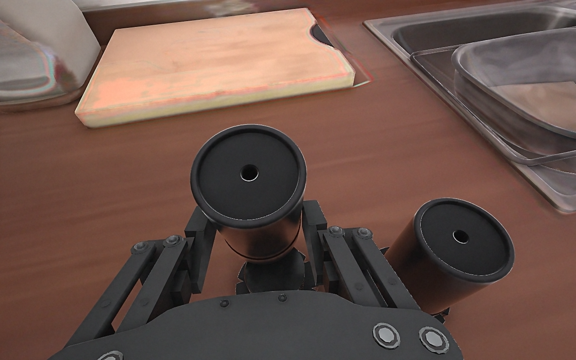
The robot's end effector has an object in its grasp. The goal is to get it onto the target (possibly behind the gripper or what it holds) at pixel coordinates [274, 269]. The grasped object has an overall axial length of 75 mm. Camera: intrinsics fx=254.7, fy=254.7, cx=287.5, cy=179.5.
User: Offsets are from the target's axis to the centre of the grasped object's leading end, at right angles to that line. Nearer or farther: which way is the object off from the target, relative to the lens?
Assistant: Farther
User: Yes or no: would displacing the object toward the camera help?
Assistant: Yes
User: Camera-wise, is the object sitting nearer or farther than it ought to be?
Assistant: farther
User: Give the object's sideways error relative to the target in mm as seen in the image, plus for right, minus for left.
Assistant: -1.8 mm
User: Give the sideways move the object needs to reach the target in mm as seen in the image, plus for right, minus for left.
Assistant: +1.8 mm
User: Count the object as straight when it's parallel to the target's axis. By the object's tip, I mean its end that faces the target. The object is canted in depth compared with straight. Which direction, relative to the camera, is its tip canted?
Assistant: Away from the camera
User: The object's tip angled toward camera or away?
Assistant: away
